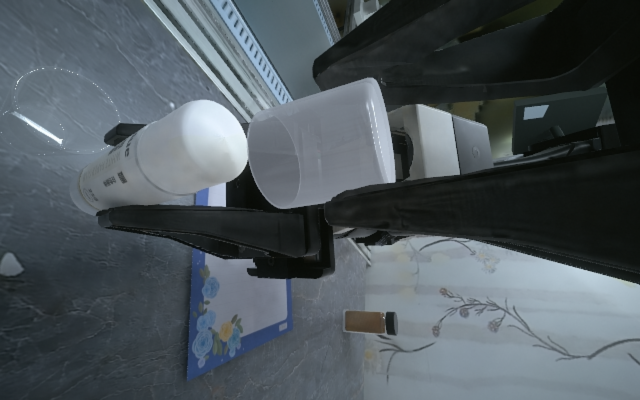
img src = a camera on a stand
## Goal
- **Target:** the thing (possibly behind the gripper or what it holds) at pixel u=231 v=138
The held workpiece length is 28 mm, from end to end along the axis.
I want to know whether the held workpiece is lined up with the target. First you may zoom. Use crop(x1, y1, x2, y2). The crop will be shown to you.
crop(160, 50, 460, 350)
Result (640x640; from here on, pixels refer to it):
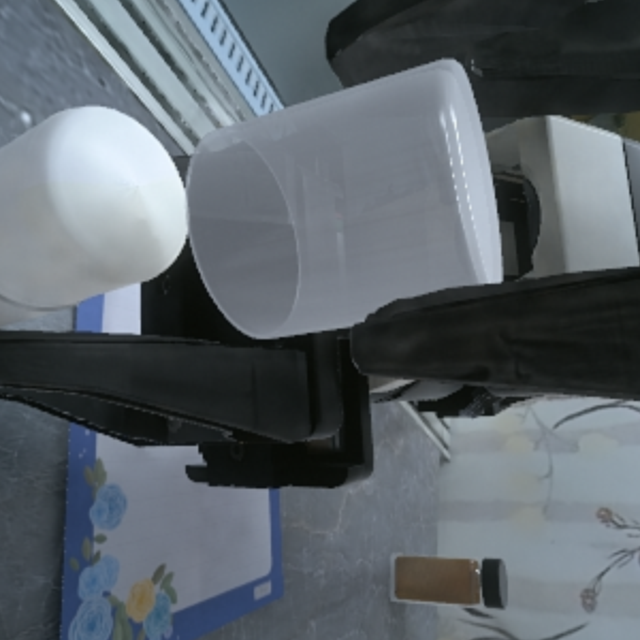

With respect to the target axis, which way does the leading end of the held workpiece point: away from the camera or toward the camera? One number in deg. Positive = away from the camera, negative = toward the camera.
-2

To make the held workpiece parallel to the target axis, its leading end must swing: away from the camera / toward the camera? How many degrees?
away, 2 degrees
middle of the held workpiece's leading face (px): (251, 235)
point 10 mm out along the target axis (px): (215, 171)
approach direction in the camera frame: [-0.91, 0.13, 0.41]
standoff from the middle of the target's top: 13.8 mm
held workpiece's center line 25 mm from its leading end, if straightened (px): (453, 191)
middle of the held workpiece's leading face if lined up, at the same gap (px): (240, 164)
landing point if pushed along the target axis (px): (164, 255)
